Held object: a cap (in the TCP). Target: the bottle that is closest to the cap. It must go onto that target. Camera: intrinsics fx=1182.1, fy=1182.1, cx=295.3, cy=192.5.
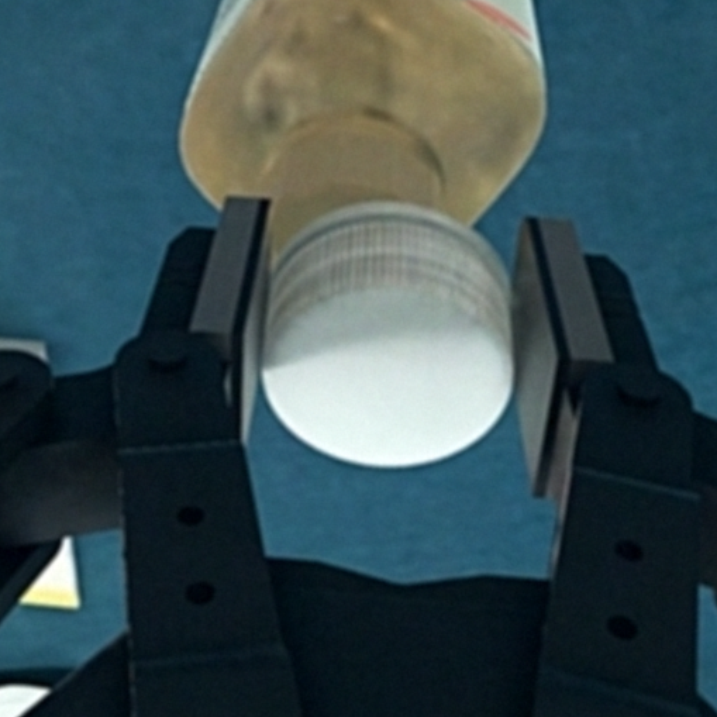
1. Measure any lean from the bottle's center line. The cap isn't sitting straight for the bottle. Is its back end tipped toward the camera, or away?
Away
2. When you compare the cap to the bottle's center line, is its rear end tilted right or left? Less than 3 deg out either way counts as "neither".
neither
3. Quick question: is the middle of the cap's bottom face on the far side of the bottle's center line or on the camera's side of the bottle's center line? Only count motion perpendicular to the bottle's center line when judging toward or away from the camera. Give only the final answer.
far side
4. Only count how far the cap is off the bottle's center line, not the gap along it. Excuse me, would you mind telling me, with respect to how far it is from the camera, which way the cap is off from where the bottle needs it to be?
Too far from the camera
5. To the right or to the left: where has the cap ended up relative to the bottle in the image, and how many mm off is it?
To the right, 7.1 mm
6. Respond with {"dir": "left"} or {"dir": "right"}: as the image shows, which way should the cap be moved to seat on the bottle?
{"dir": "left"}
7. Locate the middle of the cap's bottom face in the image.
[387, 299]
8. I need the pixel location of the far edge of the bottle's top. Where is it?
[339, 347]
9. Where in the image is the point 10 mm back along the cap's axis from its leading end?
[387, 342]
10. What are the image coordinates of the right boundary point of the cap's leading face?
[509, 307]
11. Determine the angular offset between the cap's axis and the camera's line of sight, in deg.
39.9
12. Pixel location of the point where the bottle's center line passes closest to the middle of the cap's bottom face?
[343, 279]
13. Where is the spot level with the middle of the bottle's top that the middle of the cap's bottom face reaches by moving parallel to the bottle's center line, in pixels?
[388, 287]
